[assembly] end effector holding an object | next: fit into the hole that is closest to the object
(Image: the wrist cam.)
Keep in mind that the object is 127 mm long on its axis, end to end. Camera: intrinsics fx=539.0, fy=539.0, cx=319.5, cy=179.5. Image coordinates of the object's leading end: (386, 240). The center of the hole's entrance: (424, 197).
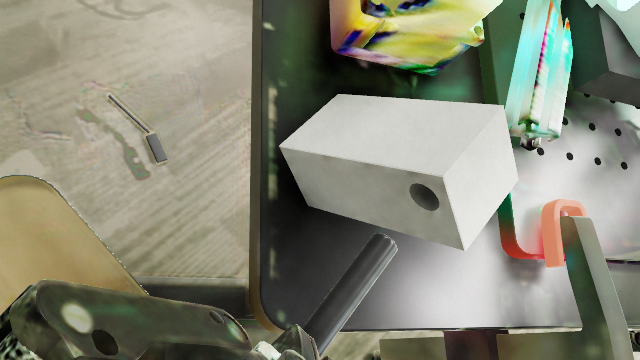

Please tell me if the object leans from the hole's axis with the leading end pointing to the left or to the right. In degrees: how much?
4° left
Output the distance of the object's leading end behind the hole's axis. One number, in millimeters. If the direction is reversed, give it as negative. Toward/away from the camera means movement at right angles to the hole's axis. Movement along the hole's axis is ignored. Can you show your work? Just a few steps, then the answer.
Leading end at (386, 240), hole at (424, 197)
Gap along the axis ≈ 29.4 mm
Pushed straight in, it lands at (429, 190)
Its miss has a component of 9.1 px toward the viewer
Scale that way ≈ 1.46 px/mm
Offset = 9.1 / 1.46 = 6.2 mm
=> -6.2
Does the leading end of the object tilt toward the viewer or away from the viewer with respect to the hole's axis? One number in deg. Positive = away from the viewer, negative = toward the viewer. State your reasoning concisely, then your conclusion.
If it were straight, the object would be seen about 61° from end-on
It's seen about 67° from end-on
Its rear end leans 67 - 61 = 6° away from the viewer, so its leading end points toward the viewer
=> -6
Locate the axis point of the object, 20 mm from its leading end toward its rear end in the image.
(355, 282)
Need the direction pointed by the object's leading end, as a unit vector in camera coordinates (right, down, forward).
[0.59, -0.70, 0.40]
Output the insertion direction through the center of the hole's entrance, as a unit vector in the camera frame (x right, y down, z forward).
[0.63, -0.61, 0.48]
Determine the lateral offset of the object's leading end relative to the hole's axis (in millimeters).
6.2
